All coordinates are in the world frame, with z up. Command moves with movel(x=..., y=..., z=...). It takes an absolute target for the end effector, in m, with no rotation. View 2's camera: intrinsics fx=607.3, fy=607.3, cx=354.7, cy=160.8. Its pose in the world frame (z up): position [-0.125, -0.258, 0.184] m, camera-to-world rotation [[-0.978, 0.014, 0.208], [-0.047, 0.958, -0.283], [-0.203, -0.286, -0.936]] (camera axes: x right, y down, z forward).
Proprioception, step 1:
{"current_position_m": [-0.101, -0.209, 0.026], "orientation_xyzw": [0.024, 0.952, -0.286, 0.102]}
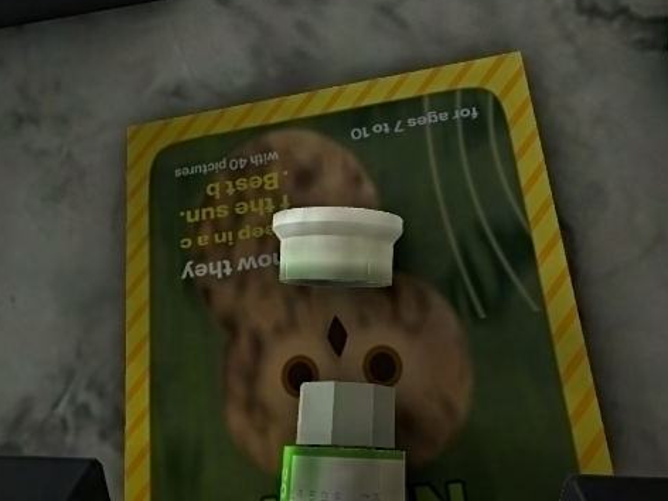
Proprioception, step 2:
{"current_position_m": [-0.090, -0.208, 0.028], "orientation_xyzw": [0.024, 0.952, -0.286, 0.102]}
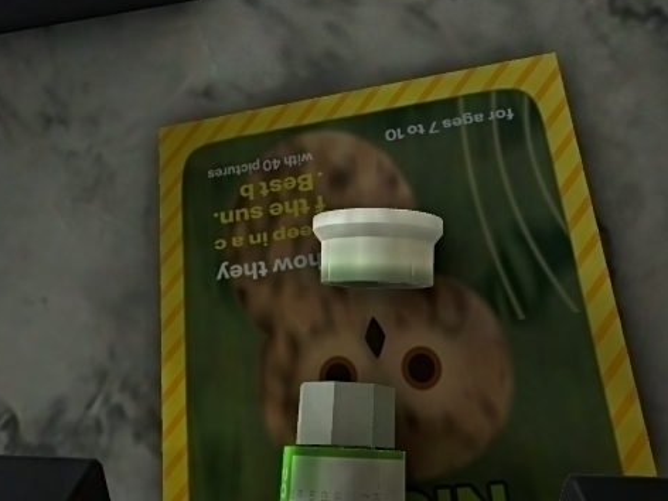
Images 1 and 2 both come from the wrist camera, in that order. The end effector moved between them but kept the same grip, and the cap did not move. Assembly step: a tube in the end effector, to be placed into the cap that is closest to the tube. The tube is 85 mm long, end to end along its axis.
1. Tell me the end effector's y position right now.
-0.208
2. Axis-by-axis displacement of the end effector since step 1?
[0.011, 0.001, 0.002]
